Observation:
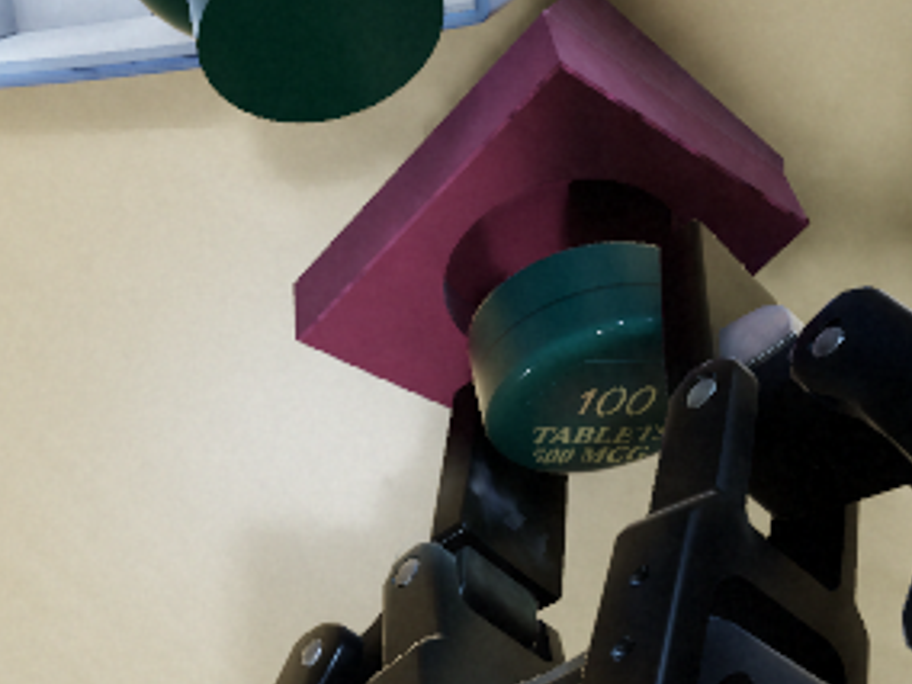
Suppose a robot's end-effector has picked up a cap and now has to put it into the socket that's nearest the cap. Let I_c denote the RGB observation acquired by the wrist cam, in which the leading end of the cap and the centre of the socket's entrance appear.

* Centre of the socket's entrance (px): (568, 277)
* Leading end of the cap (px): (585, 321)
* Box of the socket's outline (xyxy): [444, 178, 688, 363]
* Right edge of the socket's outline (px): (687, 241)
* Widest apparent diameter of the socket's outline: 250 px
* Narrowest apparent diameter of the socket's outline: 178 px
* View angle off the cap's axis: 54 degrees
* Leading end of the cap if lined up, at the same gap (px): (581, 323)
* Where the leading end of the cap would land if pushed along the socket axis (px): (571, 274)

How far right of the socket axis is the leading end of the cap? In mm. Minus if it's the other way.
0.7

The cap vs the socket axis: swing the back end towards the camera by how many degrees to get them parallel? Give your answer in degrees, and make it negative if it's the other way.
8

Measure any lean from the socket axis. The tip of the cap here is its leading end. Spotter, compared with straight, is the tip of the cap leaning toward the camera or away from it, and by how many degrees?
Toward the camera, 8°
